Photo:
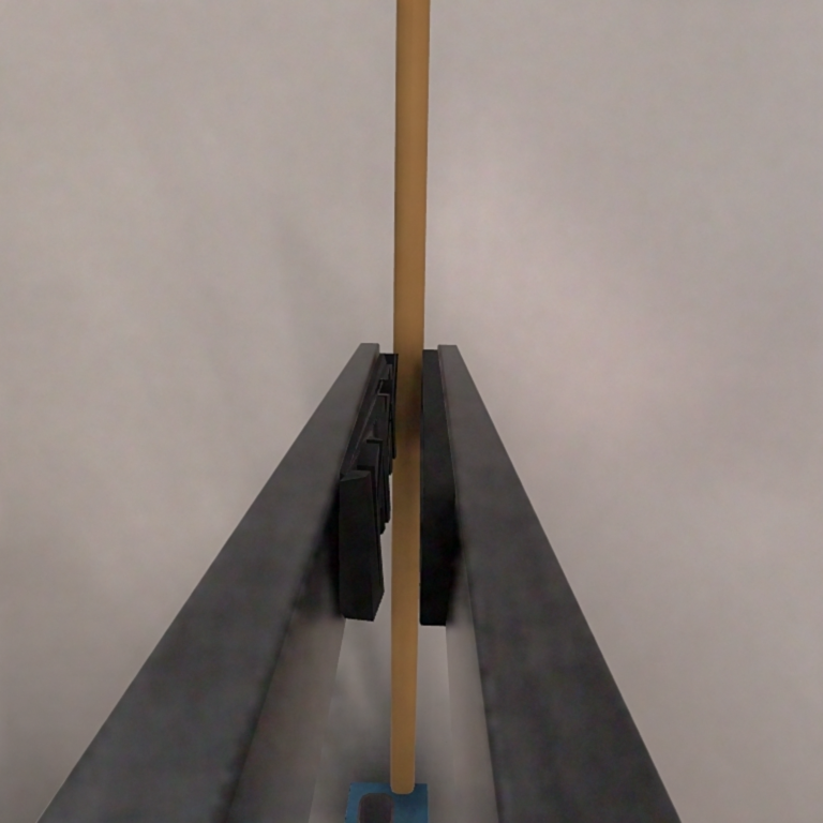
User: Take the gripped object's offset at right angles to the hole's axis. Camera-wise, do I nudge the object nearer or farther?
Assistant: nearer
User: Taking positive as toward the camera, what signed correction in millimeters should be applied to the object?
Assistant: +4.9 mm
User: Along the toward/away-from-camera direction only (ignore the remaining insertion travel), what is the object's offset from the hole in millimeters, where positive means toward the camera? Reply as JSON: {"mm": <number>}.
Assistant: {"mm": -4.9}
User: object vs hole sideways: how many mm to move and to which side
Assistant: 7.8 mm, left
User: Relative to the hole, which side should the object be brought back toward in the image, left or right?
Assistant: Left
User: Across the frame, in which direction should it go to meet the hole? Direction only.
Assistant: left
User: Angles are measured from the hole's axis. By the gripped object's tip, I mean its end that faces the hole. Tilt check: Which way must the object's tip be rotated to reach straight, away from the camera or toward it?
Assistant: The tip must be rotated 9° toward the camera.
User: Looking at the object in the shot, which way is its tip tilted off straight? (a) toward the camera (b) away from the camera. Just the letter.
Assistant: b
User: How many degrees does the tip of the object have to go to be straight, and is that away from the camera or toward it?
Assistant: 9°, toward the camera
